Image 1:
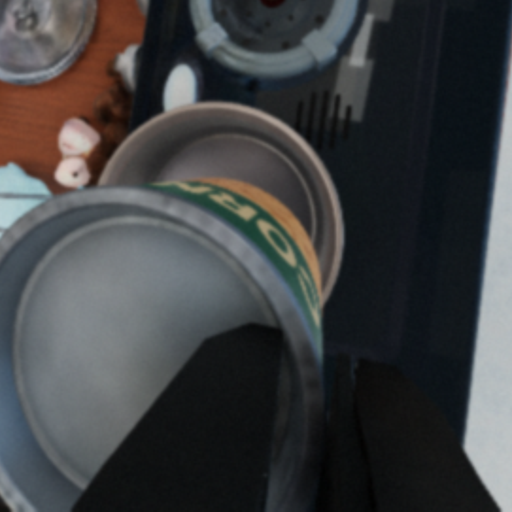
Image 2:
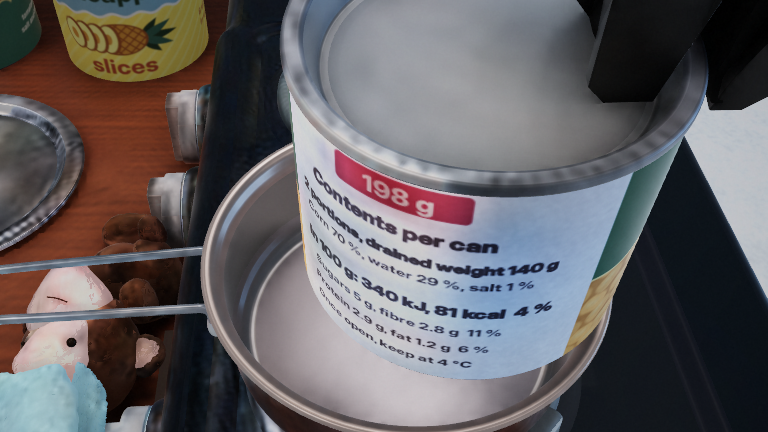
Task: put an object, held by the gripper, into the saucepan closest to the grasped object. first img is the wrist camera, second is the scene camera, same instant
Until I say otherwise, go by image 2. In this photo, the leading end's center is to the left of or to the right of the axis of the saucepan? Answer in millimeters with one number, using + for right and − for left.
10.9
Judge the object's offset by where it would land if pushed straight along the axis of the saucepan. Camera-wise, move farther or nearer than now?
Farther
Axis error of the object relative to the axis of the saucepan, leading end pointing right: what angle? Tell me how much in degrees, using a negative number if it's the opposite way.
1
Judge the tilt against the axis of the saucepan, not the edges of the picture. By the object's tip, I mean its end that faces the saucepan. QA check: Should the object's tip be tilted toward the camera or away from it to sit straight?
The tip should be tilted 5° toward the camera.
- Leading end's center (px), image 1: [214, 280]
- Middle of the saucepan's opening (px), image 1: [208, 232]
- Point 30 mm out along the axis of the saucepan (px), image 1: [181, 244]
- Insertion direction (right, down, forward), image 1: [0.18, 0.05, 0.98]
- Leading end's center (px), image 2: [459, 241]
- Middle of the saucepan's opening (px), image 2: [408, 254]
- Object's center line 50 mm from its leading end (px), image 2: [486, 56]
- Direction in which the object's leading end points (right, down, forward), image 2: [-0.01, 0.63, 0.78]
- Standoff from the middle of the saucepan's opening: 17.7 mm
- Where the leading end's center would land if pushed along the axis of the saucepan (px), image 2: [450, 293]
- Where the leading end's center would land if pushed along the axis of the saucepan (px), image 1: [226, 268]
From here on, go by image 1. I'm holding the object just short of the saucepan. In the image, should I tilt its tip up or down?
Down
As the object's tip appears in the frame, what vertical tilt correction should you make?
Tip tilted down
